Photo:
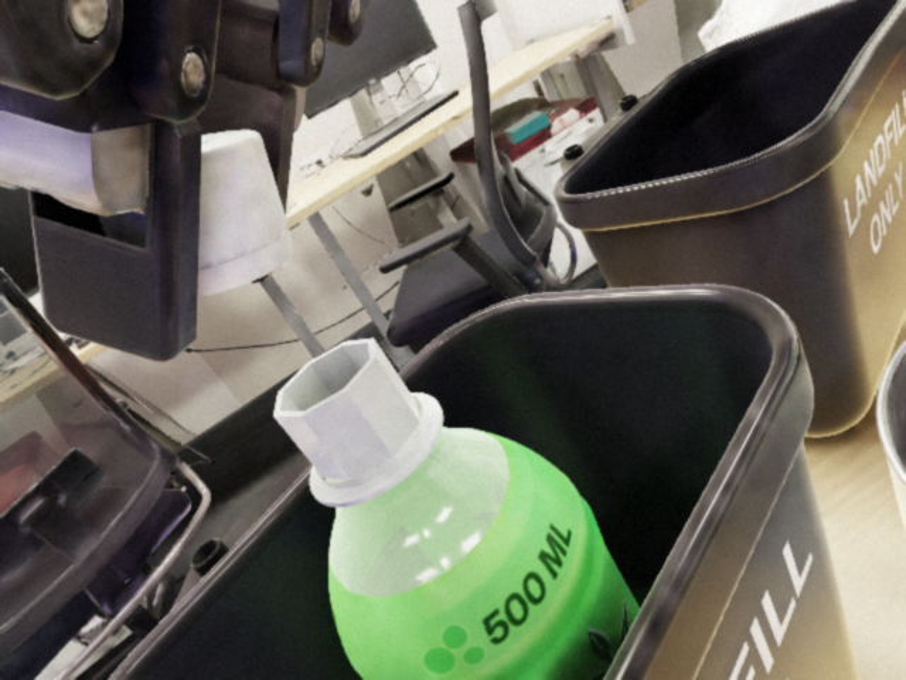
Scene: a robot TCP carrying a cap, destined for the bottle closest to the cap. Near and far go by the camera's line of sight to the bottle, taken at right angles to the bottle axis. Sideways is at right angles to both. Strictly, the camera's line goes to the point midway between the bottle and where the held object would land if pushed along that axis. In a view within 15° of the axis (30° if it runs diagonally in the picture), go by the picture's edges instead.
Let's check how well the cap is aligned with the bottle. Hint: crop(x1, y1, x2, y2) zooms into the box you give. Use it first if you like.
crop(30, 170, 400, 540)
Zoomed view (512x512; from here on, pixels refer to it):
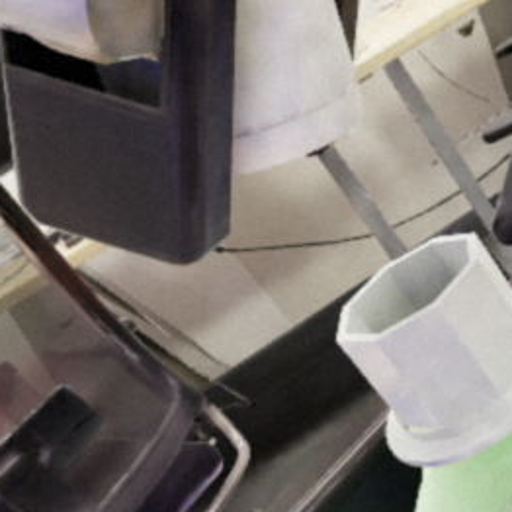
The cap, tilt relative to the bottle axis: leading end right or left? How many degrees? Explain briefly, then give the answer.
Leading end at (250, 137)
10 mm back along its center line: (223, 61)
If it were straight, that would be at (199, 69)
The difference has a component of 24.8 px right
At about 8.4 px/mm, that's 24.8 / 8.4 = 3.0 mm
Its rear end leans asin(3.0 / 10) = 17° that way, so its leading end points left
Final answer: left, 17°
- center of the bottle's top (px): (407, 284)
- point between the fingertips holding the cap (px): (208, 179)
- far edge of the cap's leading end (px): (238, 110)
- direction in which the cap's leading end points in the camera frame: [0.15, 0.88, 0.46]
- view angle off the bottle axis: 69°
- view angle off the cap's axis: 74°
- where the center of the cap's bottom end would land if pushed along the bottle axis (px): (377, 303)
